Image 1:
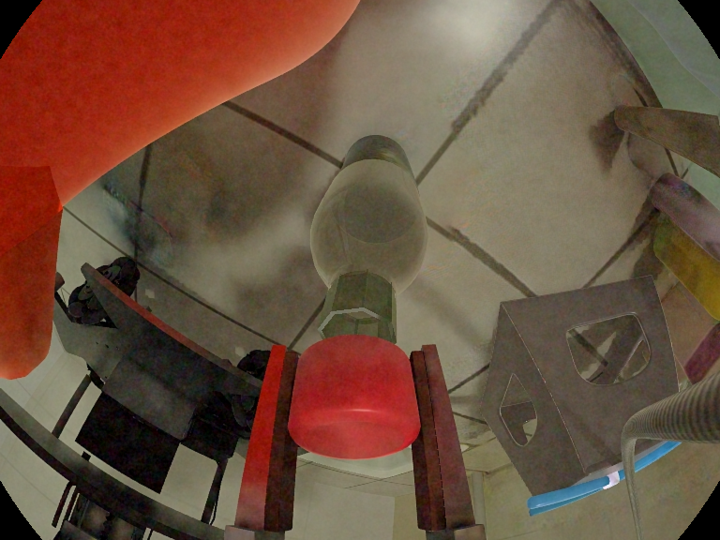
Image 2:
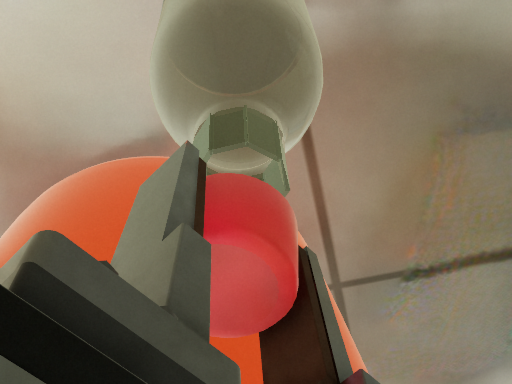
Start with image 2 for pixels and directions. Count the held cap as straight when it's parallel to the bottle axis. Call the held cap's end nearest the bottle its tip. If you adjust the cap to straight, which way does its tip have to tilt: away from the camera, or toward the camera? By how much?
Toward the camera, 2.9 degrees

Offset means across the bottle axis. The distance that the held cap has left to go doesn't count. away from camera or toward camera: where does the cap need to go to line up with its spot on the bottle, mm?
toward camera, 2 mm

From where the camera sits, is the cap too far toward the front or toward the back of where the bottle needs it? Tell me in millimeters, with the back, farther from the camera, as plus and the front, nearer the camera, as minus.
+2 mm

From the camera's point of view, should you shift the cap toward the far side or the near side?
The near side

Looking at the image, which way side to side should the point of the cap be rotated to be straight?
Left

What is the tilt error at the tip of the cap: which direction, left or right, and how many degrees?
Right, 5.4°

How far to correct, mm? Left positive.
-2 mm

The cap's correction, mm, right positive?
2 mm

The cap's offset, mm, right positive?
-2 mm
